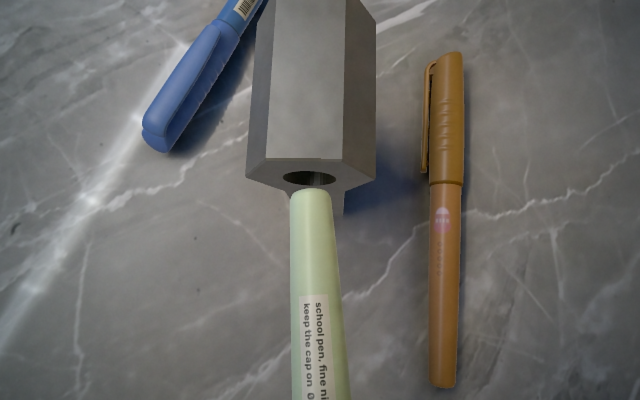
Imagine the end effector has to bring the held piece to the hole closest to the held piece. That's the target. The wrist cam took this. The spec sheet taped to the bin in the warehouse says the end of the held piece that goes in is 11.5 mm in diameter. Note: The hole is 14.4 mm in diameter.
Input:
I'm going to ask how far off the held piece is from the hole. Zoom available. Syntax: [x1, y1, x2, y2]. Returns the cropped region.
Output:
[110, 90, 410, 390]
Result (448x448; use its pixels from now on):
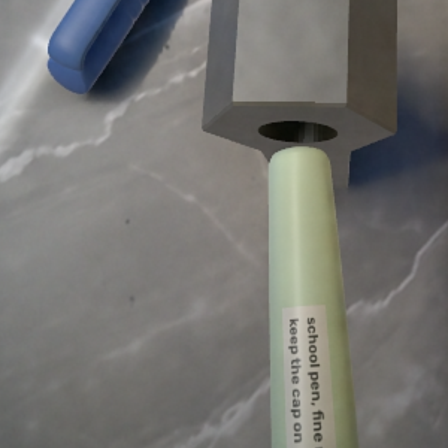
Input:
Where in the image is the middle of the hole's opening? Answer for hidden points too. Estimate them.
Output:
(297,132)
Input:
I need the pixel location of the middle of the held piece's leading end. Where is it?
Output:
(298,153)
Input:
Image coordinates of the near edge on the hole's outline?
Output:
(298,121)
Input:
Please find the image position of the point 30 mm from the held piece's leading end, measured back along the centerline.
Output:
(310,352)
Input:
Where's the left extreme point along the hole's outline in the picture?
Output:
(257,130)
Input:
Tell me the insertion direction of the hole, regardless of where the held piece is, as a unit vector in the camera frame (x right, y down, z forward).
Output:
[0.03, -0.98, 0.21]
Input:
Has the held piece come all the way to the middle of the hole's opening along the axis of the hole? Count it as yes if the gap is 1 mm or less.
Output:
No
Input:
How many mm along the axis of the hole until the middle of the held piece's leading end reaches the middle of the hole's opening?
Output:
6.2 mm
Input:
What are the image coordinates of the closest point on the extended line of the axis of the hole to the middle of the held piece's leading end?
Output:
(296,166)
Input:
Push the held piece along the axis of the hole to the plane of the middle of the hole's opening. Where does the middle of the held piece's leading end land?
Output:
(300,116)
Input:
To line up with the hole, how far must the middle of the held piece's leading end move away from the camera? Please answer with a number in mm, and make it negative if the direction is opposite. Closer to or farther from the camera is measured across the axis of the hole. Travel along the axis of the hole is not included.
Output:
9.9
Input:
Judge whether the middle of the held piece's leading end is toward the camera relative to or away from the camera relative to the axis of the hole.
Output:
Toward
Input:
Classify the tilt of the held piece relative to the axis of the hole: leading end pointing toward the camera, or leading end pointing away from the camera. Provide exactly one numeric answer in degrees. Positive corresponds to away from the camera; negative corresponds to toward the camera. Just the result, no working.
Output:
8.8
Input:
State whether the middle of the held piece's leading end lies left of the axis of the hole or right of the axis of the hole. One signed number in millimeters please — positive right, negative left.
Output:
0.3
